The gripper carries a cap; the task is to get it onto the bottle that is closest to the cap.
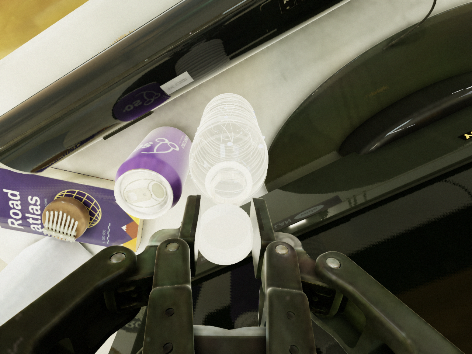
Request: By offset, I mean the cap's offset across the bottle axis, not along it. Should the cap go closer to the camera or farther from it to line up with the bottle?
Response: Closer
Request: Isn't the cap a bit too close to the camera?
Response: No
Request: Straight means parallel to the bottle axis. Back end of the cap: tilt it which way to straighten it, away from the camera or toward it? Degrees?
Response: Away from the camera, 12°
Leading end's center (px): [225, 228]
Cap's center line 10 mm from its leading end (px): [225, 237]
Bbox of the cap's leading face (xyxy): [198, 203, 251, 252]
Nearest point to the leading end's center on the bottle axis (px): [228, 220]
